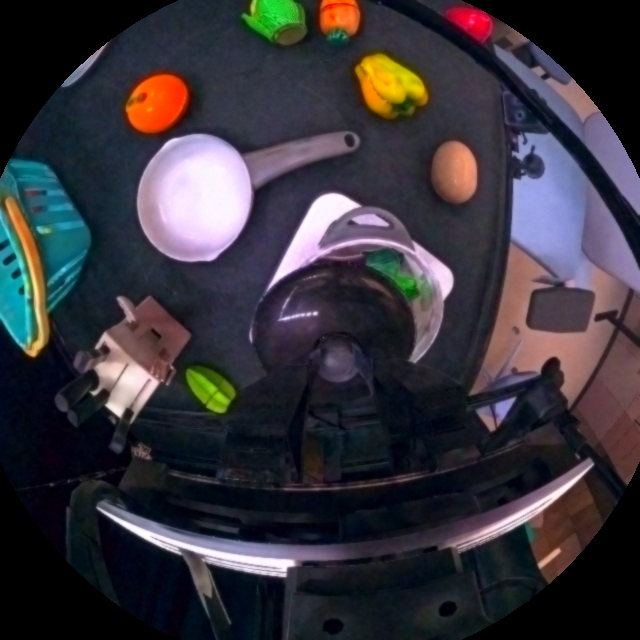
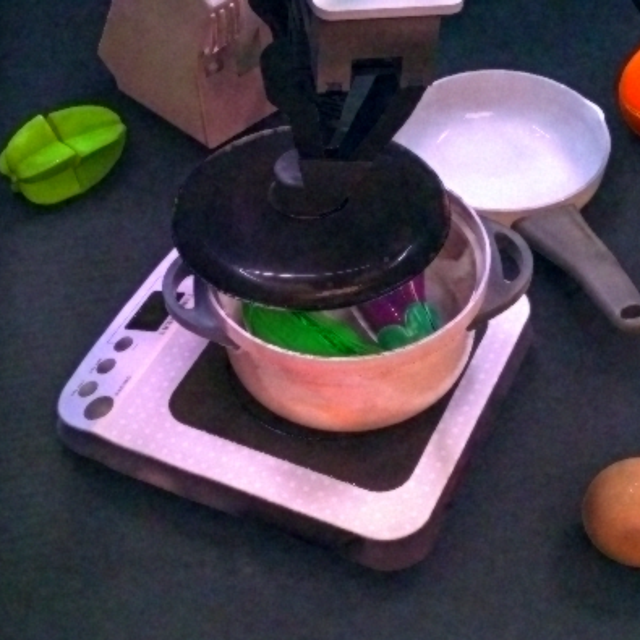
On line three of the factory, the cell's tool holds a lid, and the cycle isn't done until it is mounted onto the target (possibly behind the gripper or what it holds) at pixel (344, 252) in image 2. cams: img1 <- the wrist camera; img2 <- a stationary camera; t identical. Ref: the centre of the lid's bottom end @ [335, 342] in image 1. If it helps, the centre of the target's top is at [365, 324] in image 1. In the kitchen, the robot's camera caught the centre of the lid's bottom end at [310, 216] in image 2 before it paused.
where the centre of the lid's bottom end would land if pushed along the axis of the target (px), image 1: [334, 340]
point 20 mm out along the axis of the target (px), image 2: [342, 214]
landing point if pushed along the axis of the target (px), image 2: [310, 220]
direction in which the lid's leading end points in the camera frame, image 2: [0.05, 0.66, 0.75]
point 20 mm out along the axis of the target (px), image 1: [371, 341]
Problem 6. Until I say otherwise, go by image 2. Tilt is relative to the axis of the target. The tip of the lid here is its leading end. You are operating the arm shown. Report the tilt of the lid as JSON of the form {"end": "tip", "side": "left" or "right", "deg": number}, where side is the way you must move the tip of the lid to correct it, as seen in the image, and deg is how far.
{"end": "tip", "side": "right", "deg": 2}
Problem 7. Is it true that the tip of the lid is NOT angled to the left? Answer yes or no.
no
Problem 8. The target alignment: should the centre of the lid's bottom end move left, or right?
right
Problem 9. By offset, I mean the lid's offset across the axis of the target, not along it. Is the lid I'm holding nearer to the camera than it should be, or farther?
It's farther than it should be.
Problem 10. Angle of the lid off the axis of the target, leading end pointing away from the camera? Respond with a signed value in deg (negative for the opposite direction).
-1
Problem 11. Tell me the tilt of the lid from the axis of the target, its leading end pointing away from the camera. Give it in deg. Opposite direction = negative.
-1
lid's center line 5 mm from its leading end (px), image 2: [309, 206]
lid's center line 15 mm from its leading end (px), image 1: [336, 355]
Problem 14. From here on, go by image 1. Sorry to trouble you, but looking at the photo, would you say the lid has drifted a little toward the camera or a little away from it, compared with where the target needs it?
away
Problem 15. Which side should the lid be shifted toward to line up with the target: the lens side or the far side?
the lens side
